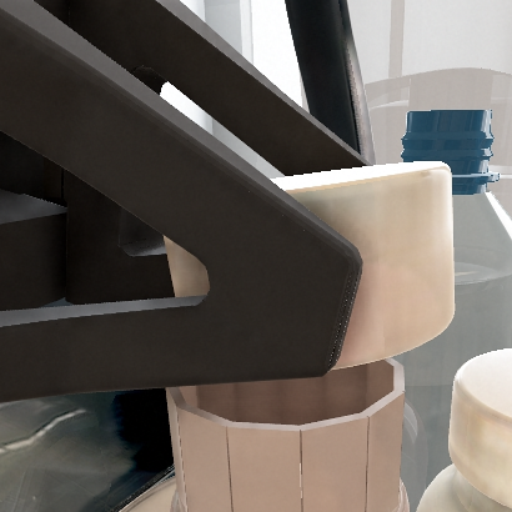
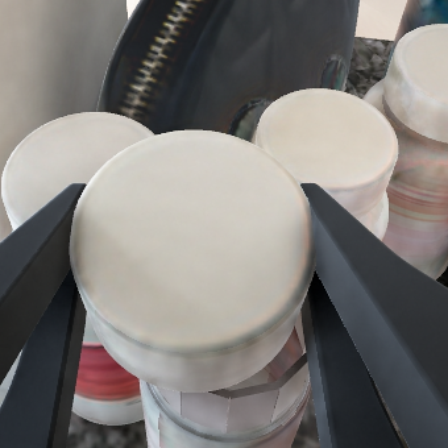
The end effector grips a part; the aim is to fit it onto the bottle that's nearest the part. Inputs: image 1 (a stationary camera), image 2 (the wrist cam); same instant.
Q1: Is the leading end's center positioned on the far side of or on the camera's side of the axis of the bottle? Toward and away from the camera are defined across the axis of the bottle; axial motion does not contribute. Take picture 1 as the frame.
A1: Far side

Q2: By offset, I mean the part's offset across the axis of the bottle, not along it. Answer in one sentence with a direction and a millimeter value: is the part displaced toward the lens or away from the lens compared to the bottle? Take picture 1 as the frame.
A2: It is displaced 6.0 mm away from the lens.

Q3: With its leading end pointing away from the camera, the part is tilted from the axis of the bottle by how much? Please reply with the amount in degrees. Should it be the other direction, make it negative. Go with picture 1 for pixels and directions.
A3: -3

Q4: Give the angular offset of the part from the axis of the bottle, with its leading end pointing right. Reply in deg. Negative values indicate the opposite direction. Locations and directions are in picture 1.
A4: 6

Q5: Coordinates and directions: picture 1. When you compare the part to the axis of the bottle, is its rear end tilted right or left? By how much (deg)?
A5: 6° left

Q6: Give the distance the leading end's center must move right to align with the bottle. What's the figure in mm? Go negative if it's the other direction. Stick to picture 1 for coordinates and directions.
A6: -4.8

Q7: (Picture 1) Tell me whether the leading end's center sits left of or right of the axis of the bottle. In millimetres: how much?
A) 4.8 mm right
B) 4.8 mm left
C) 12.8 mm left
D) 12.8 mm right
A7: A
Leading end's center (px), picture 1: [318, 328]
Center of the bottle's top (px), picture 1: [286, 373]
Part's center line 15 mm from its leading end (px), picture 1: [306, 227]
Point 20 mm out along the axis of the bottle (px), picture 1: [282, 232]
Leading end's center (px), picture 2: [193, 282]
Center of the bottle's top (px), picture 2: [232, 306]
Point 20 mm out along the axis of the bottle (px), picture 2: [238, 249]
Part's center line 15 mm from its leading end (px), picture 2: [193, 246]
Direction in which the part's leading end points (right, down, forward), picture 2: [0.00, 0.59, 0.81]
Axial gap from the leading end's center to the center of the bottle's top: 4.6 mm
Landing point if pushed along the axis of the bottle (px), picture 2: [193, 294]
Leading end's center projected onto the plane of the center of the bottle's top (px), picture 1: [318, 357]
